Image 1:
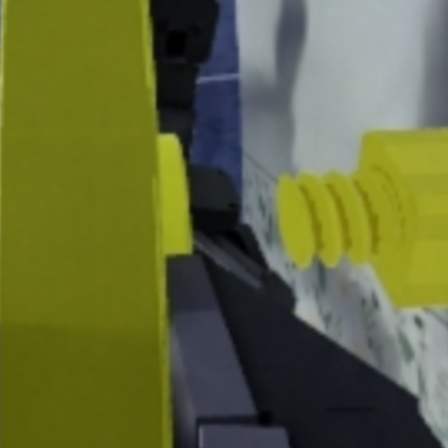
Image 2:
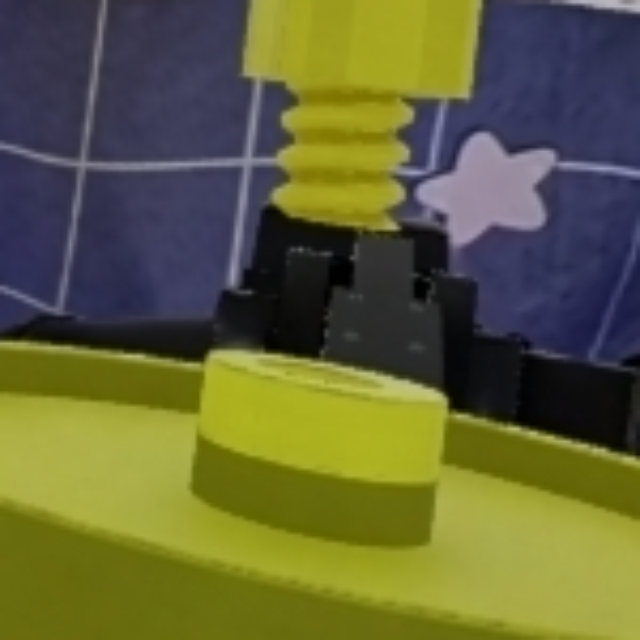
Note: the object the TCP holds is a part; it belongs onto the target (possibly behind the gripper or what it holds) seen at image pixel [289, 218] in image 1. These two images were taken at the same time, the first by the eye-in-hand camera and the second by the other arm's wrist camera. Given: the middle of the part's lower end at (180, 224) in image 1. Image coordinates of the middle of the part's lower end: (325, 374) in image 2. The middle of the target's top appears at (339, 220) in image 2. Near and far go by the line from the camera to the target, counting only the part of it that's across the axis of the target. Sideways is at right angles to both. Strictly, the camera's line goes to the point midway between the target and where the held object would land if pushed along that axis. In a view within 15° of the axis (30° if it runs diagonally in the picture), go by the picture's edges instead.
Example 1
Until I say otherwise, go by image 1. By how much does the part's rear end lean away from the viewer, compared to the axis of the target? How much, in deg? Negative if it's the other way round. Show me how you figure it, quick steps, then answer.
If it were straight, the part would be seen about 80° from end-on
It's seen about 84° from end-on
Its rear end leans 84 - 80 = 4° away from the viewer, so its leading end points toward the viewer
So: 4

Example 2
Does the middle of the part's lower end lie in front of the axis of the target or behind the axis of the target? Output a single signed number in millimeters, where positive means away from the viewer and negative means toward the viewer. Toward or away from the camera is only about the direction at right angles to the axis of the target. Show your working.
Image 1: leading end at (180, 224), target at (289, 218)
Image 2: leading end at (325, 374), target at (339, 220)
Let g be the gap along the axis, d the offset away from image 1's camera, and s the offset downward in image 1
s ≈ 0.3 mm
In image 1 it looks 25.5 mm out along the axis: 0.96 g + 0.29 d = 25.5
In image 2 it looks 0.6 mm across the axis (right is positive): -0.37 d - 0.93 s = 0.6
Solving: g = 27.3 mm, d = -2.4 mm
So: -2.4

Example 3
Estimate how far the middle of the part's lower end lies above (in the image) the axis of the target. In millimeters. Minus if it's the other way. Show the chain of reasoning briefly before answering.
Leading end at (180, 224), target at (289, 218)
Gap along the axis ≈ 27.4 mm
Pushed straight on, it lands at (292, 219)
Its miss has a component of 1.5 px toward the bottom of the picture
Scale that way ≈ 4.46 px/mm
Offset = 1.5 / 4.46 = 0.3 mm
So: -0.3
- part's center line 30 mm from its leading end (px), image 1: (53, 227)
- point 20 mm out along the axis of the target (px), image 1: (208, 221)
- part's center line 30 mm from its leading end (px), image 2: (302, 545)
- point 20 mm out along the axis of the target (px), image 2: (326, 333)
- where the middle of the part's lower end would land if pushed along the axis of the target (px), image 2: (343, 220)

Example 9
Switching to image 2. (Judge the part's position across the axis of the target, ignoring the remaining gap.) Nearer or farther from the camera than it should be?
farther
